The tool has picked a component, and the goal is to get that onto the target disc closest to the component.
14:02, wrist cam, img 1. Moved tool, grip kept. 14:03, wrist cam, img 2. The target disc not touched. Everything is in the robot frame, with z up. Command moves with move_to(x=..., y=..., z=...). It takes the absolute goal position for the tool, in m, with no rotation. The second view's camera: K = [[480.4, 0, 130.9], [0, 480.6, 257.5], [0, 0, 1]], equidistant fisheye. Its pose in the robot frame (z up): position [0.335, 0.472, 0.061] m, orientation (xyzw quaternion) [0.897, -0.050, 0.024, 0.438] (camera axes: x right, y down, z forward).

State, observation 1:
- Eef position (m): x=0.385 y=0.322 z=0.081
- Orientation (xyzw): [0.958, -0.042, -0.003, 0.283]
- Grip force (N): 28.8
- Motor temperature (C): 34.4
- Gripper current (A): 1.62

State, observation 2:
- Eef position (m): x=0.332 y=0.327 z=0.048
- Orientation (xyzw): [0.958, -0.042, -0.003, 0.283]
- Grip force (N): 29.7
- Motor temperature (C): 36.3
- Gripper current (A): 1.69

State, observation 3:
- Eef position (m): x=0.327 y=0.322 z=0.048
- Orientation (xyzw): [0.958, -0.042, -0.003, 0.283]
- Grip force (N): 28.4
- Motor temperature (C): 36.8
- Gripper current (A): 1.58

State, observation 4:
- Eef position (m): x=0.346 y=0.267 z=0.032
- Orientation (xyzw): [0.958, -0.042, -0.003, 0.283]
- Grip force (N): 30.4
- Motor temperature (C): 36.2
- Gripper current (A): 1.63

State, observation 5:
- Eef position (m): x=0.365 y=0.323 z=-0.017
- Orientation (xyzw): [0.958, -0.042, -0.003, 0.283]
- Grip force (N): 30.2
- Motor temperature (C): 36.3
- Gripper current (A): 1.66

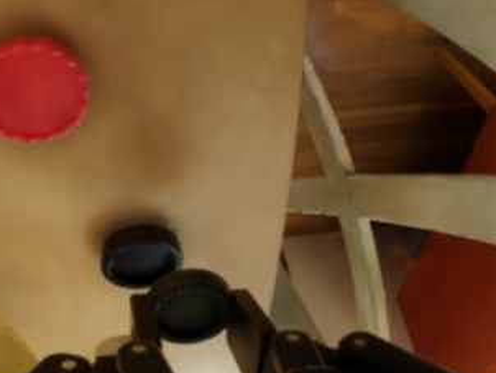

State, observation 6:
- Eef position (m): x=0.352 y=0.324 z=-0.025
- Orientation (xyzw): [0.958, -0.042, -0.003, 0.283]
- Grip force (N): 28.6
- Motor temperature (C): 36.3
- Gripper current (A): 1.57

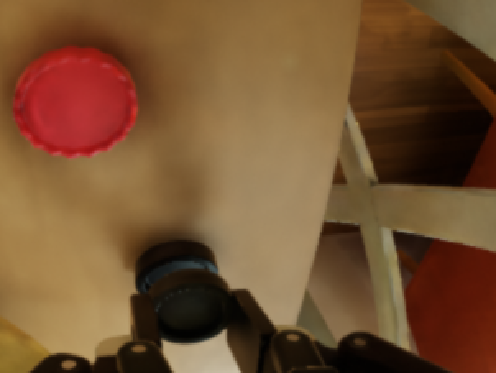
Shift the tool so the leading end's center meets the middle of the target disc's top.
move_to(x=0.349, y=0.324, z=-0.034)

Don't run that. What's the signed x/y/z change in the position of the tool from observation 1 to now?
x=-0.033 y=0.002 z=-0.106

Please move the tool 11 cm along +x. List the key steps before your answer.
Now at x=0.352 y=0.324 z=-0.025
Move by x=0.110 y=0.000 z=0.000
x: 0.352 + 0.110 = 0.462
y: 0.324 + 0.000 = 0.324
z: -0.025 + 0.000 = -0.025
Final answer: move_to(x=0.462, y=0.324, z=-0.025)
